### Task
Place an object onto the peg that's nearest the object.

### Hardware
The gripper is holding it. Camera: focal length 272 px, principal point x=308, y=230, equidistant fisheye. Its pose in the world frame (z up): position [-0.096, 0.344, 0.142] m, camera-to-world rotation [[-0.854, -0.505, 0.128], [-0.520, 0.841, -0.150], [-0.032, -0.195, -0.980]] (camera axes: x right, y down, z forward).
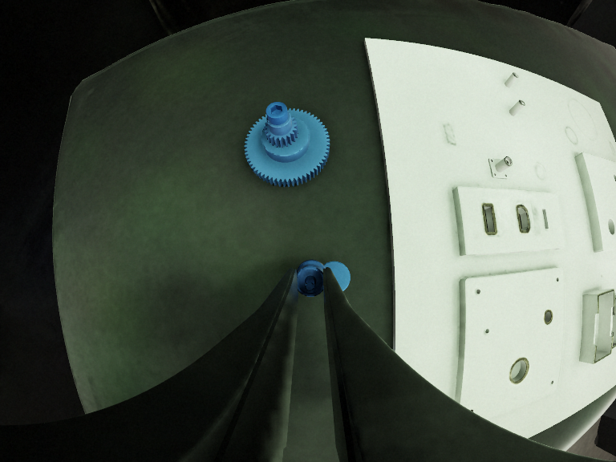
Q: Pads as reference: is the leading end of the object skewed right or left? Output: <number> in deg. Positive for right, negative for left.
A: 0

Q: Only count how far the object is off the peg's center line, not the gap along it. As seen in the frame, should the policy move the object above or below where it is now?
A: Below

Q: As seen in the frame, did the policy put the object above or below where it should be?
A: Above

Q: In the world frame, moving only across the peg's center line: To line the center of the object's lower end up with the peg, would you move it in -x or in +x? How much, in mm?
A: 10.1 mm -x

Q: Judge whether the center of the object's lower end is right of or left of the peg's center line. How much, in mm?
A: 10.8 mm left

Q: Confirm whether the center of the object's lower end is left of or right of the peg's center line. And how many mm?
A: 10.8 mm left

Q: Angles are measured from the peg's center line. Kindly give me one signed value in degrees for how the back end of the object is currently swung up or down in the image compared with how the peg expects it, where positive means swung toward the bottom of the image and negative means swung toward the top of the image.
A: +15°

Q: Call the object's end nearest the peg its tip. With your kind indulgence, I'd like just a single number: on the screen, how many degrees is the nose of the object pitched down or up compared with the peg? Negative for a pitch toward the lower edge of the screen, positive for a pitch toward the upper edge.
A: +15°

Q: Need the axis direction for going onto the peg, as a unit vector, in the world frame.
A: [0.00, 0.00, -1.00]

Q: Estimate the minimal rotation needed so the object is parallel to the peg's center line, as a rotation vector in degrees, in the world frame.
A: [13, 7, 0]

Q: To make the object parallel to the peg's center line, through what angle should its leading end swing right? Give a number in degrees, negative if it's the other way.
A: -1

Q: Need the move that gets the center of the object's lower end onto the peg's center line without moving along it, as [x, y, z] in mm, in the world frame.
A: [-10.1, -4.2, 0.0]

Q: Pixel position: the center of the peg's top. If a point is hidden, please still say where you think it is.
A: x=334, y=277

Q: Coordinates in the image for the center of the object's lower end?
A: x=311, y=274

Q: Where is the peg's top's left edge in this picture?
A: x=317, y=277

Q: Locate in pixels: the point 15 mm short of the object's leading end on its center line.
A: x=310, y=282

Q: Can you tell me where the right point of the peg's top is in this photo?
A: x=350, y=277

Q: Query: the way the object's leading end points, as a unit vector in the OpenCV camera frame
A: [0.05, -0.07, 1.00]

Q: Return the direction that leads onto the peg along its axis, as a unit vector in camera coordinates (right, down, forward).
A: [0.03, 0.20, 0.98]

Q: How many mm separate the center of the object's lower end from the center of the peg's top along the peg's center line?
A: Unclear when looking along the axis: probably 0 to 6 mm. A side view would settle it.

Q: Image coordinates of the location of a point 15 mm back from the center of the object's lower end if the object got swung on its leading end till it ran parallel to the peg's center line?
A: x=310, y=272

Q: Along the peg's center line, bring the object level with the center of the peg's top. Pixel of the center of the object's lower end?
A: x=311, y=274

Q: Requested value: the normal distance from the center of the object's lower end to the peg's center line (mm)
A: 10.9
